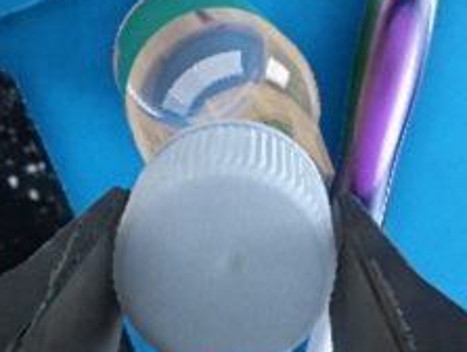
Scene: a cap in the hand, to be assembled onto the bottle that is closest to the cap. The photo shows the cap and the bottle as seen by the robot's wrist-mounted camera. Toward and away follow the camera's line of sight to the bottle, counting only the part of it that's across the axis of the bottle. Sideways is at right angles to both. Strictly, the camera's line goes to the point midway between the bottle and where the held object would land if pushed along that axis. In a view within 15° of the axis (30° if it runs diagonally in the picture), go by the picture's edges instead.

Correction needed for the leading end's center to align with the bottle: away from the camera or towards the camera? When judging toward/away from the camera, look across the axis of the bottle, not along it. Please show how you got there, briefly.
Leading end at (230, 214), bottle at (269, 176)
Gap along the axis ≈ 27.1 mm
Pushed straight on, it lands at (201, 155)
Its miss has a component of 53.0 px towards the camera
Scale that way ≈ 4.78 px/mm
Offset = 53.0 / 4.78 = 11.1 mm
So: away
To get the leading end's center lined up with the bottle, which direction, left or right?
right
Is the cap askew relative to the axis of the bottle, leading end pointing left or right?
right
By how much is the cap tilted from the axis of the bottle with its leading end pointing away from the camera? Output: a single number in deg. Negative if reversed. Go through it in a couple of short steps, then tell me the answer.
Leading end at (230, 214)
20 mm back along its center line: (224, 262)
If it were straight, that would be at (258, 272)
The difference has a component of 24.0 px towards the camera
At about 6.3 px/mm, that's 24.0 / 6.3 = 3.8 mm
Its tail end leans asin(3.8 / 20) = 11° that way, so its leading end points away from the camera
So: +11
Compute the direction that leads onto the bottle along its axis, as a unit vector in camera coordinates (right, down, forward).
[-0.26, -0.20, 0.95]
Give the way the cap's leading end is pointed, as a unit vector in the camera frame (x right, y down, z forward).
[-0.02, -0.11, 0.99]
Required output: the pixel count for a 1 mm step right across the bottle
5.2
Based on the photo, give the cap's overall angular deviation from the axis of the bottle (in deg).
15
